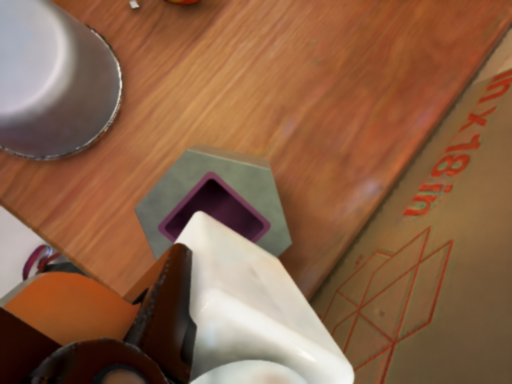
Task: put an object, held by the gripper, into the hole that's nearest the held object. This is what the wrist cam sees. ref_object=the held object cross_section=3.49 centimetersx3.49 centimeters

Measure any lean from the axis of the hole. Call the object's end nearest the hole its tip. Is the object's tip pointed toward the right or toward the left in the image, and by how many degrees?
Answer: Toward the left, 7.8°
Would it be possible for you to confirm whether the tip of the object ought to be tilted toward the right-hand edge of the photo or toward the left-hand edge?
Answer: It ought to be tilted toward the right-hand edge.
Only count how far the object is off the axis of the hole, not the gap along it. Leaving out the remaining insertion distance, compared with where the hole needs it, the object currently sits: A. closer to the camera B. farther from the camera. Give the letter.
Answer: A
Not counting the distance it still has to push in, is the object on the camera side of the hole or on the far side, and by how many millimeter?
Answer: On the camera side, 3 mm.
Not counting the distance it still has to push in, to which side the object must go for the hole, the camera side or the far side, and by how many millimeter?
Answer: To the far side, 3 mm.
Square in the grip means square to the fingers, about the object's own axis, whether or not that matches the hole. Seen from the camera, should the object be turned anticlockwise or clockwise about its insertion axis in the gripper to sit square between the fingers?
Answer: Clockwise
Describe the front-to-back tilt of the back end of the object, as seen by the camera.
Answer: Leaning toward the camera
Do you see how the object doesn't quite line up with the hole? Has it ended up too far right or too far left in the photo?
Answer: It's ended up too far right.
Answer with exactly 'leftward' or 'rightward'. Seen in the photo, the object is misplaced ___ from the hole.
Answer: rightward
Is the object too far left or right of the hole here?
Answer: right
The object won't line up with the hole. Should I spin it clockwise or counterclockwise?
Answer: Spin it 8.4° clockwise.
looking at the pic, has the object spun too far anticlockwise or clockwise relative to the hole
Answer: anticlockwise
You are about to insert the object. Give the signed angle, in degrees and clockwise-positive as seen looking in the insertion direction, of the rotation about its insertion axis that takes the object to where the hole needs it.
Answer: +8.4°
